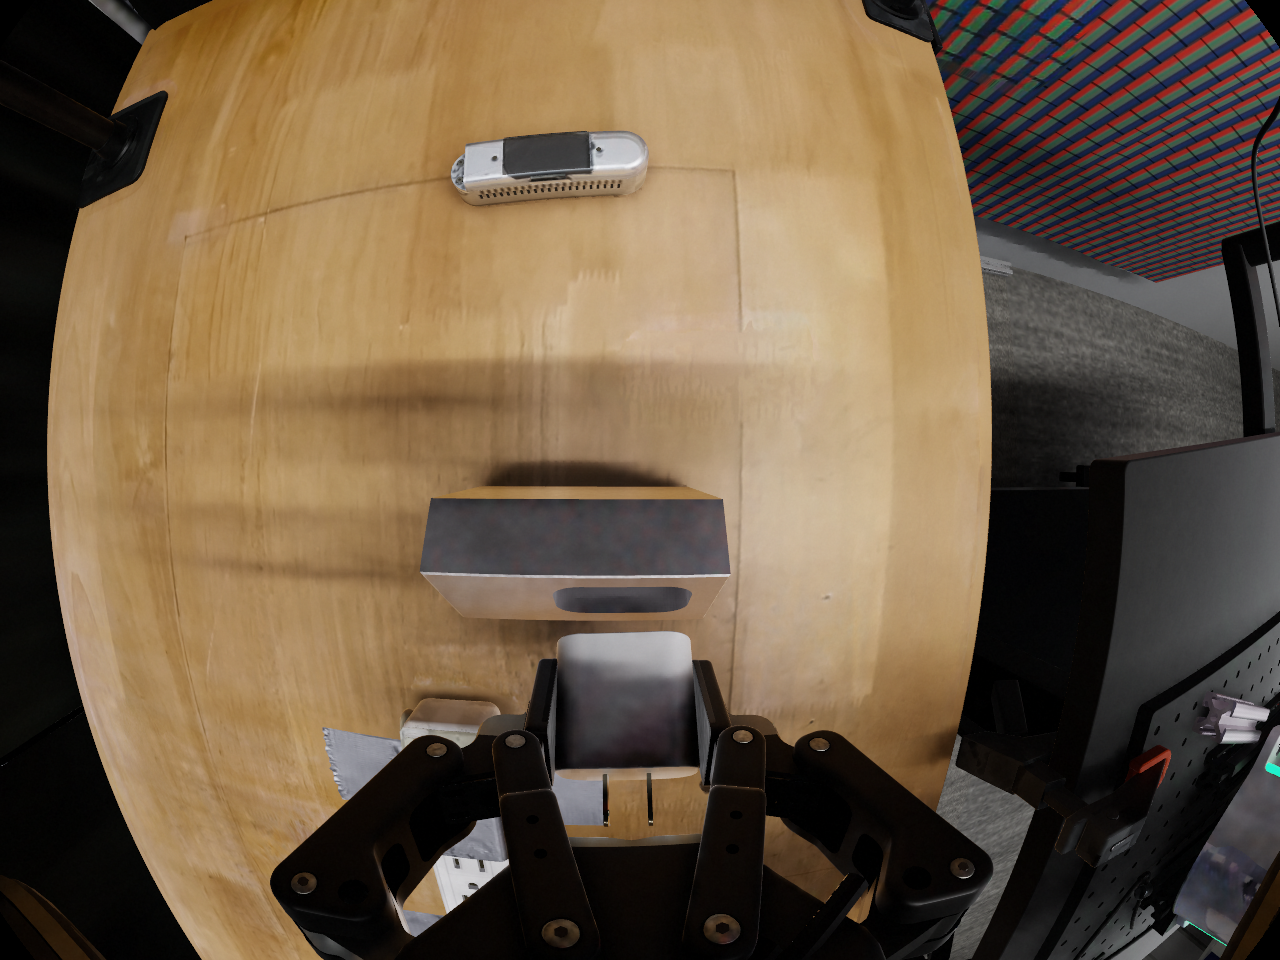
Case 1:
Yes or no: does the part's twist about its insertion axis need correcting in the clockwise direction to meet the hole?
Yes
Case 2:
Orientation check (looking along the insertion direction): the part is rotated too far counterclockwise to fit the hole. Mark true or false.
True
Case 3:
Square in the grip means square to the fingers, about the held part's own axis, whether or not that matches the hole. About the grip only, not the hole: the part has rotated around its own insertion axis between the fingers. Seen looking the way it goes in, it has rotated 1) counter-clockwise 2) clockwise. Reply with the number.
1
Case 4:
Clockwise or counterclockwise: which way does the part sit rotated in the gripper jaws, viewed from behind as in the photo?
Counterclockwise
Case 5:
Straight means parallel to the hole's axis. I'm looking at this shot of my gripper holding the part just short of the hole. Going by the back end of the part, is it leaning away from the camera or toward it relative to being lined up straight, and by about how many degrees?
Toward the camera, 10°
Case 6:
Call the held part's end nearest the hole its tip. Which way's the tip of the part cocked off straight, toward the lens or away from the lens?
Away
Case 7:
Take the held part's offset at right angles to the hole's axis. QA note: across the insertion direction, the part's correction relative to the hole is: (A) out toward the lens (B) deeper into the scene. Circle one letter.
A
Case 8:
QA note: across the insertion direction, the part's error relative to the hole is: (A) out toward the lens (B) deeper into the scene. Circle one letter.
B
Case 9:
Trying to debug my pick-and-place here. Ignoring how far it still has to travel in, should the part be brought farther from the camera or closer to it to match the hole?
Closer
